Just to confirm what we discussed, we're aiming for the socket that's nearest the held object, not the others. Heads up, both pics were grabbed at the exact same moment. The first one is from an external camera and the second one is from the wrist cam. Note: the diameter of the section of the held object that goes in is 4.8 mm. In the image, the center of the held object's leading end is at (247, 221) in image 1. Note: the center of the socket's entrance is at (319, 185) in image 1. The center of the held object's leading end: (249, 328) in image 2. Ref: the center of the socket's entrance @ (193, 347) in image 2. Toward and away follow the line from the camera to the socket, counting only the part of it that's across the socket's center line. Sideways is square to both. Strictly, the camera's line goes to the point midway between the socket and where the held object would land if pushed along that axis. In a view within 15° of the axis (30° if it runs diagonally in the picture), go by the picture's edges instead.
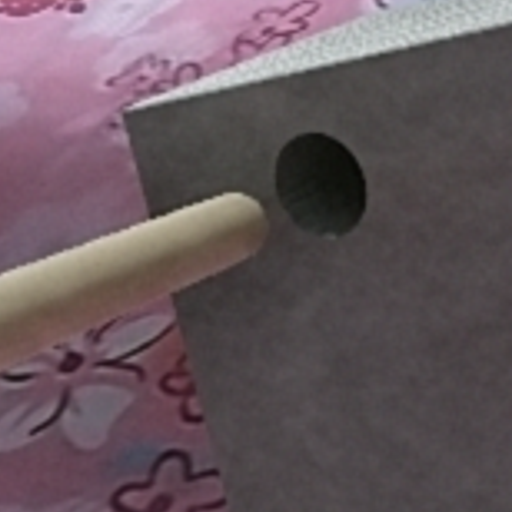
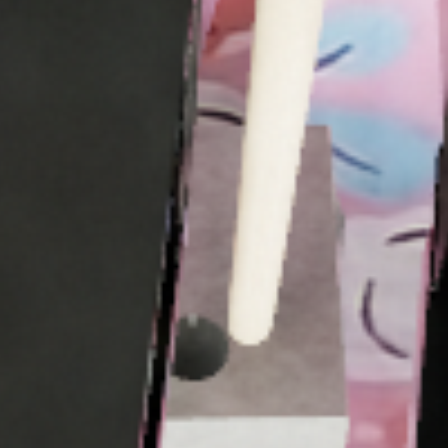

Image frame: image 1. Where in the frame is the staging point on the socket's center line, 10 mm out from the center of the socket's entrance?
(245, 225)
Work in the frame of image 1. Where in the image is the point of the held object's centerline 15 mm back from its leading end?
(119, 273)
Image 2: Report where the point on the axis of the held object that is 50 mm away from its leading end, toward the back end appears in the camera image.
(278, 99)
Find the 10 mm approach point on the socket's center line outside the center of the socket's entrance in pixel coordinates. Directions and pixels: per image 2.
(196, 302)
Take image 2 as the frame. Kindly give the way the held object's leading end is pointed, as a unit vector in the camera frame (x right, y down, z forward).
[-0.07, 0.58, 0.81]
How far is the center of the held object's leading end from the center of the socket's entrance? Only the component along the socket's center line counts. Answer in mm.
2 mm
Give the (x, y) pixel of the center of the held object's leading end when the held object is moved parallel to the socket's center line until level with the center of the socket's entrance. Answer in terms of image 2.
(248, 335)
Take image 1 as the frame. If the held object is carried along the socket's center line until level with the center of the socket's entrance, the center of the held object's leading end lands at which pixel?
(258, 215)
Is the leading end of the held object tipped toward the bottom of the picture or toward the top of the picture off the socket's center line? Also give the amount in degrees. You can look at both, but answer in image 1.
Down, 3°
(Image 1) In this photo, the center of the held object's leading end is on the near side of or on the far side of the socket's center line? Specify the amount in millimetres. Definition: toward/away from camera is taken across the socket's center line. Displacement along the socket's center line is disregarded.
Far side, 6 mm
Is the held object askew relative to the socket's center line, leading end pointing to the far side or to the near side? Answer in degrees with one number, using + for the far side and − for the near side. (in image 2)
4
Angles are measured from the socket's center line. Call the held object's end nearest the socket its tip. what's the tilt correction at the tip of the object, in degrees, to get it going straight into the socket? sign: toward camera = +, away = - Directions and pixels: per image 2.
+4°
